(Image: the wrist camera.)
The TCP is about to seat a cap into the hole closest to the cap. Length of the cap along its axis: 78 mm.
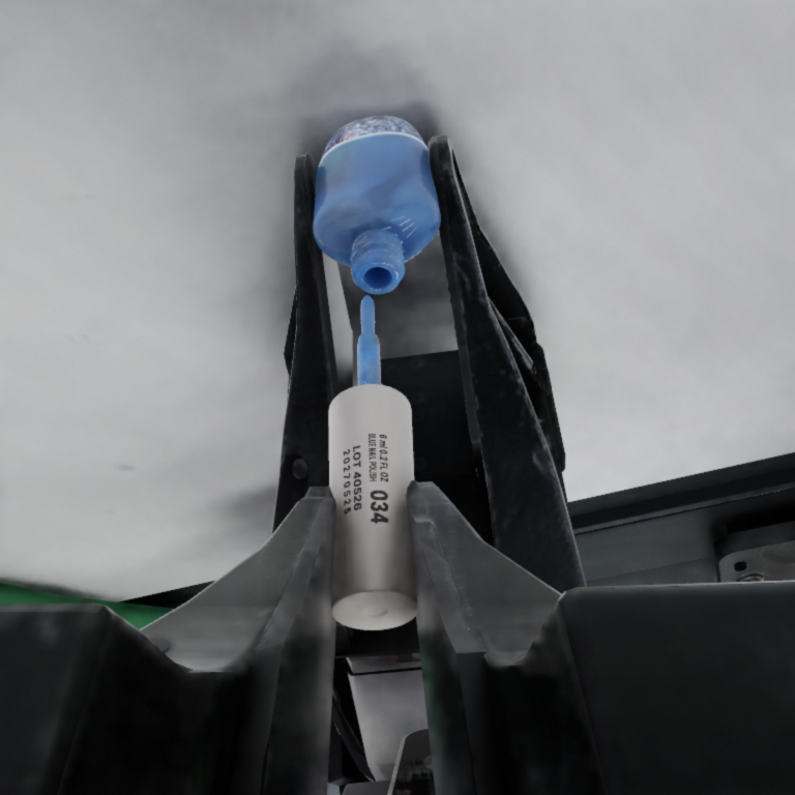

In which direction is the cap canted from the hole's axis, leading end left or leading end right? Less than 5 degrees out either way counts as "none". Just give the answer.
none

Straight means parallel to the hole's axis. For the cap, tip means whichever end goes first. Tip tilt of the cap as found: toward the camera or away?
As found, the tip is tilted 2° away from the camera.

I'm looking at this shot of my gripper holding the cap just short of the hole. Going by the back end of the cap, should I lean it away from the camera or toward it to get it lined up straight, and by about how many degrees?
Away from the camera, 2°

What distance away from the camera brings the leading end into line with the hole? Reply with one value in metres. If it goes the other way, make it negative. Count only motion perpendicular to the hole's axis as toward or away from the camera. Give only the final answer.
-0.002

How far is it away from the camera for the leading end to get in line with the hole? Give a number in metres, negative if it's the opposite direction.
-0.002
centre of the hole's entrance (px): [378, 278]
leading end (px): [367, 297]
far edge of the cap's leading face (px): [367, 302]
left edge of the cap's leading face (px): [361, 297]
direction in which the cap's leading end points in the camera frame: [-0.04, -0.75, 0.66]
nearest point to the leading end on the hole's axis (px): [378, 291]
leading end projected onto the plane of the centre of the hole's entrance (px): [366, 284]
